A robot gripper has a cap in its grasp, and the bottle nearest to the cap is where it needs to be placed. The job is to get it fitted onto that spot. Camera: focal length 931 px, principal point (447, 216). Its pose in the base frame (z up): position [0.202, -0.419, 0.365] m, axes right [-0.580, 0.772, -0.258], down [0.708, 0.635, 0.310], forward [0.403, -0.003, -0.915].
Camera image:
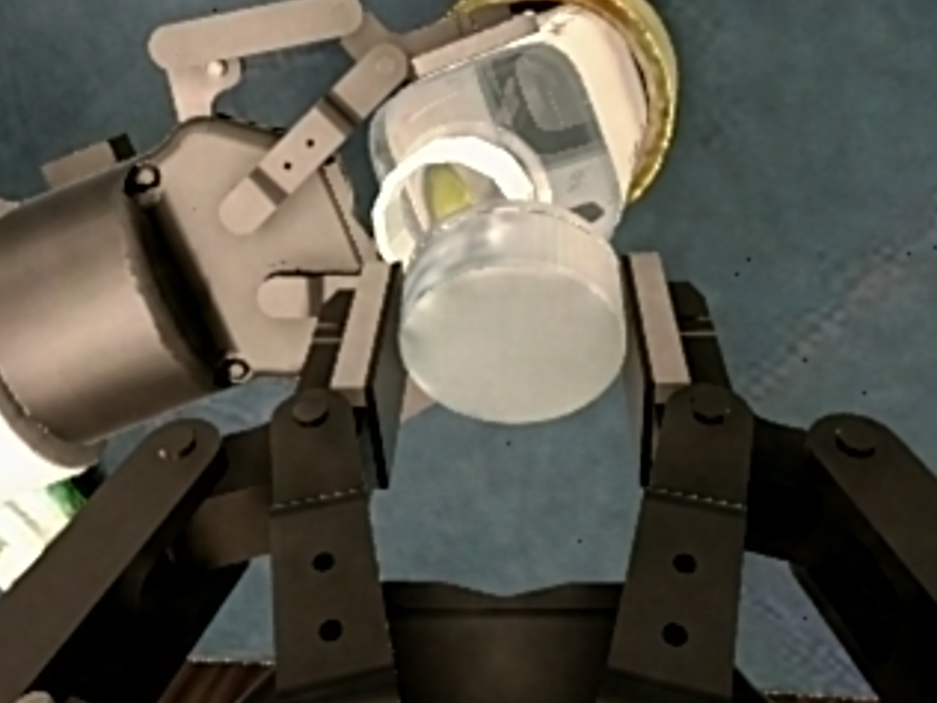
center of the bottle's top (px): (448, 228)
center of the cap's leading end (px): (512, 283)
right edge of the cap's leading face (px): (620, 280)
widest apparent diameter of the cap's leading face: 214 px
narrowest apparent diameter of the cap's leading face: 160 px
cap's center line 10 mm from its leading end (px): (511, 319)
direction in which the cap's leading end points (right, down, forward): [0.06, -0.61, 0.79]
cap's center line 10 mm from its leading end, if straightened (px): (501, 303)
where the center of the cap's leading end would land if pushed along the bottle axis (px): (535, 237)

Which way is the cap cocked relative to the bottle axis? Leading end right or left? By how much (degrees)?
10 degrees left

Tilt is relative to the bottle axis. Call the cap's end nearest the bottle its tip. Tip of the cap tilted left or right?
Left

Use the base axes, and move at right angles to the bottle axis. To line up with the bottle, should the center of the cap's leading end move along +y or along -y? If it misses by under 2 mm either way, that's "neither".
-y

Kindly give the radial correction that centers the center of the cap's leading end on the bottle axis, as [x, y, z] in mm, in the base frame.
[11.5, -15.8, 0.0]

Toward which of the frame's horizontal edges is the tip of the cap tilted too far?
Toward the top edge

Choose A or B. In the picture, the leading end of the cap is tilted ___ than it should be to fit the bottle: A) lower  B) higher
B

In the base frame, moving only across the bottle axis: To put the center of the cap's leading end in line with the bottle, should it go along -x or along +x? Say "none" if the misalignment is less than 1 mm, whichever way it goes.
+x
